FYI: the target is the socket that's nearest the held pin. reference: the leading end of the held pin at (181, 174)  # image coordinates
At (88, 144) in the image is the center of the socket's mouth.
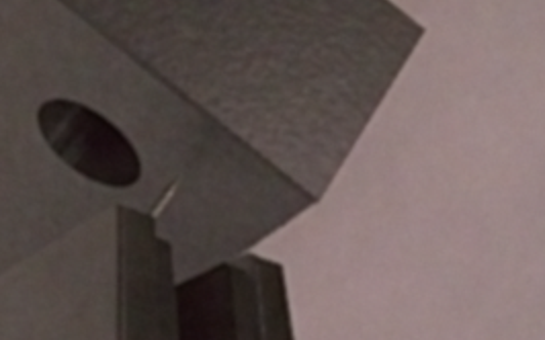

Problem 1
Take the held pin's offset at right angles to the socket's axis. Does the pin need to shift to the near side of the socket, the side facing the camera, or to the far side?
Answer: far
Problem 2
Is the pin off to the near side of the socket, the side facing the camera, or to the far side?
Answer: near
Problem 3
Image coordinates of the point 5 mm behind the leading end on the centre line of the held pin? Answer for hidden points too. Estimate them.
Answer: (154, 211)
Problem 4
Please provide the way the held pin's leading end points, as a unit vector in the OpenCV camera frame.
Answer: [0.55, -0.70, 0.45]
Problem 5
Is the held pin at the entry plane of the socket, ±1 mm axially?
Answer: yes
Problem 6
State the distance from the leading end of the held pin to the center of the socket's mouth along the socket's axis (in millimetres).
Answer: 0 mm
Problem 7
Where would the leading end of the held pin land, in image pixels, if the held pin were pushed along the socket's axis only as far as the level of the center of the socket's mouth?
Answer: (183, 171)
